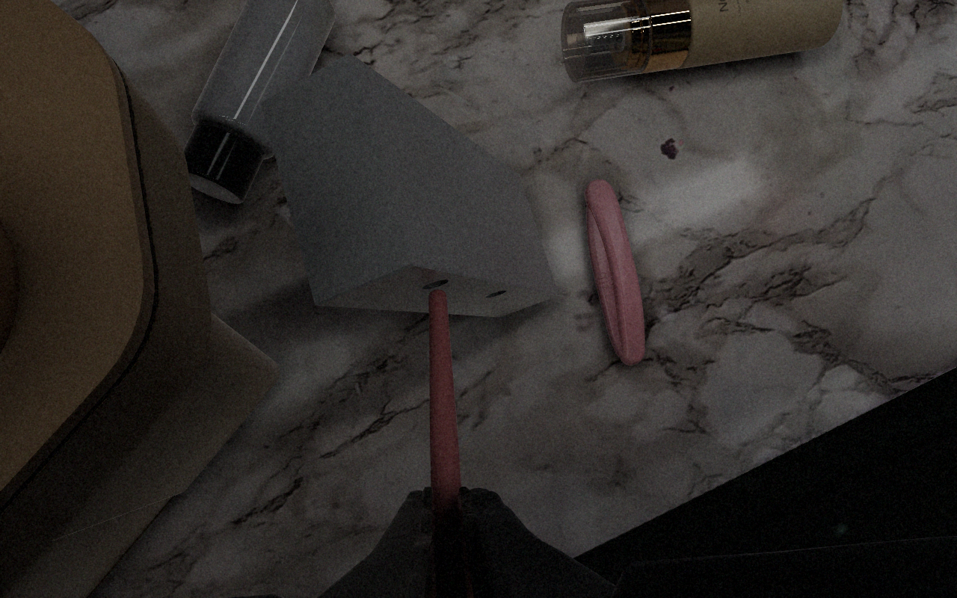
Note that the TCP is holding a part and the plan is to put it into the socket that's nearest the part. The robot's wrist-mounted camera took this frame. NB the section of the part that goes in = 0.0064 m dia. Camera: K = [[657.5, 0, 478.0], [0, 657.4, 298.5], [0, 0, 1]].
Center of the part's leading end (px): [437, 292]
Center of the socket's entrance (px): [435, 284]
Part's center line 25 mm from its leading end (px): [441, 380]
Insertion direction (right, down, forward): [-0.30, -0.94, 0.16]
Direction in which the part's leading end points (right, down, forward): [-0.07, -0.85, 0.53]
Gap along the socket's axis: 3.0 mm
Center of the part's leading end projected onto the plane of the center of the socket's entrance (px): [434, 282]
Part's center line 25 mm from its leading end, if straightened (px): [465, 385]

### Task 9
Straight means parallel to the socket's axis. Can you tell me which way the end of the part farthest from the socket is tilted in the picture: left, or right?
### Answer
Left

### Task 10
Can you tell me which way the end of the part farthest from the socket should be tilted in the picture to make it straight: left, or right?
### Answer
Right

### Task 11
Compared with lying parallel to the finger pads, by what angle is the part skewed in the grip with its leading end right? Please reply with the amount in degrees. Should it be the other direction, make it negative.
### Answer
+0.7

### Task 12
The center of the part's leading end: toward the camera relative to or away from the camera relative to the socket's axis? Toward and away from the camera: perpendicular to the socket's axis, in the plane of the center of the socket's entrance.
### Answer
Toward

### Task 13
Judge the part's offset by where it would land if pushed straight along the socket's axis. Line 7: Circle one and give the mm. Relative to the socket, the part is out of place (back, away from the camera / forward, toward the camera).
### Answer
Forward, toward the camera, 3.4 mm

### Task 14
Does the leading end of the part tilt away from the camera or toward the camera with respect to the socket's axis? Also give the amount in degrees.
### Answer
Away, 22.3°

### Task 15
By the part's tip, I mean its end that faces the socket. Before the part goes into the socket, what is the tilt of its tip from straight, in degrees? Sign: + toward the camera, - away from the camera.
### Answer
-22.3°
